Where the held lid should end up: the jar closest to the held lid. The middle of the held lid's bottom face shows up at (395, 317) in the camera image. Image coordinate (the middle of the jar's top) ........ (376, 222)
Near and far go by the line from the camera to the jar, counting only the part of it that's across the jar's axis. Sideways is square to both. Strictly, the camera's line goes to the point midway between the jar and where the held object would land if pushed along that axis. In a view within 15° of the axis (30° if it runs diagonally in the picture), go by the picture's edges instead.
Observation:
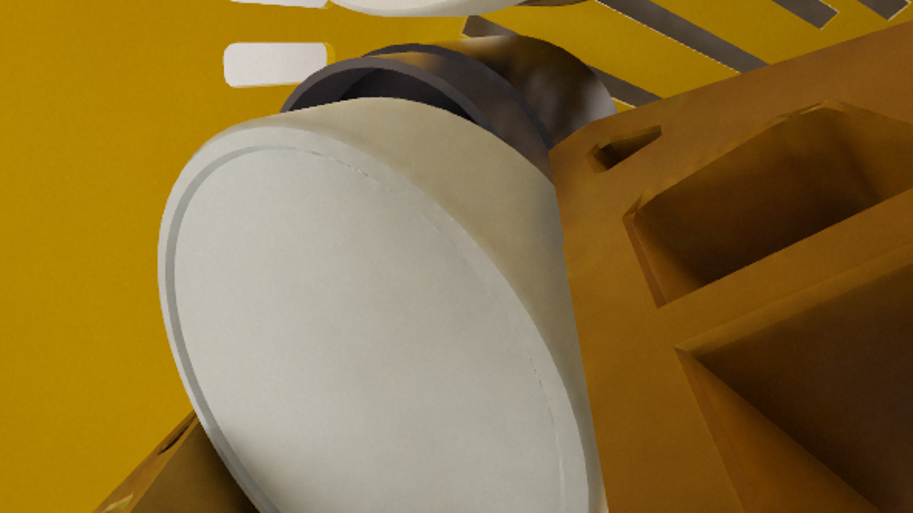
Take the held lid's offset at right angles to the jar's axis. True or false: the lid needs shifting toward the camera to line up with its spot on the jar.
False

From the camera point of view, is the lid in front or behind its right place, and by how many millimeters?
In front, 3.8 mm

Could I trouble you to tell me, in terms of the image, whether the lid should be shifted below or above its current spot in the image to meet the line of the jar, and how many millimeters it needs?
Above, 11.9 mm

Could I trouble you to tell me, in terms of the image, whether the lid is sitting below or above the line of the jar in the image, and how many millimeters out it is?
Below, 11.9 mm

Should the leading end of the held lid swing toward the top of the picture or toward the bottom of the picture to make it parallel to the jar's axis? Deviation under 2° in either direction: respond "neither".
neither

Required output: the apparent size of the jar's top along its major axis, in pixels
330

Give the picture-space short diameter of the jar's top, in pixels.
251

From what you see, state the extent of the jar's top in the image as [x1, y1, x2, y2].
[263, 57, 537, 369]

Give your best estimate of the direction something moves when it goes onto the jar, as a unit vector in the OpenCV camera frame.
[0.57, -0.26, 0.78]

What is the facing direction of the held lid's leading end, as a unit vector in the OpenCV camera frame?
[0.57, -0.25, 0.78]

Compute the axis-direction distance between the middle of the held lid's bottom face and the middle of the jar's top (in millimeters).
11.5

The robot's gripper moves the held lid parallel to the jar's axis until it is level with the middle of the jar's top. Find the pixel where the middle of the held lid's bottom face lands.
(439, 278)
